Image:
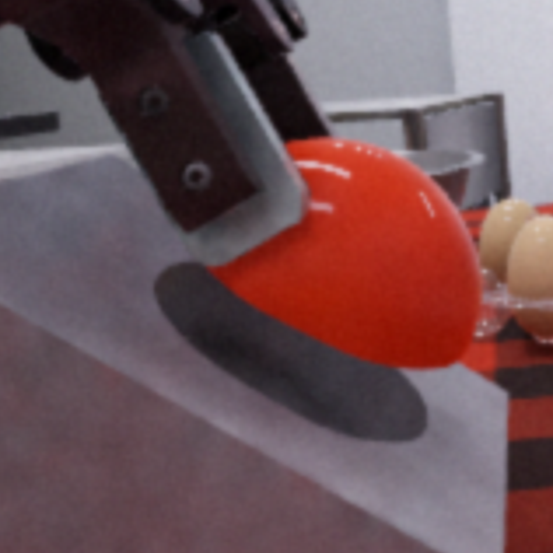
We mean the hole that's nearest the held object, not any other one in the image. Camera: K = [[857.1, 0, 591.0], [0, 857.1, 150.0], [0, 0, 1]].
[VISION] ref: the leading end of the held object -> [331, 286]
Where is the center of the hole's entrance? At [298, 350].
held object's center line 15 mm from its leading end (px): [364, 224]
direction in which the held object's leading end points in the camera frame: [-0.50, 0.85, 0.18]
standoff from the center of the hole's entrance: 15.6 mm
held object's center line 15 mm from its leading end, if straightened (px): [371, 225]
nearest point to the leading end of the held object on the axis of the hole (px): [339, 287]
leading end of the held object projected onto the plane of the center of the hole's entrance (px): [289, 349]
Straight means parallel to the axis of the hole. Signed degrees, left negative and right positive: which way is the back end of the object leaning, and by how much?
-4°
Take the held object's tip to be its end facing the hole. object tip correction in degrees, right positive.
-4
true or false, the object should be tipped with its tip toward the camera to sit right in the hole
true
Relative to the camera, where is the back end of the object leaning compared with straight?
Toward the camera
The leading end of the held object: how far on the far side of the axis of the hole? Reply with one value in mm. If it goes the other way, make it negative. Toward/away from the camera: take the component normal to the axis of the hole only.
-1.8
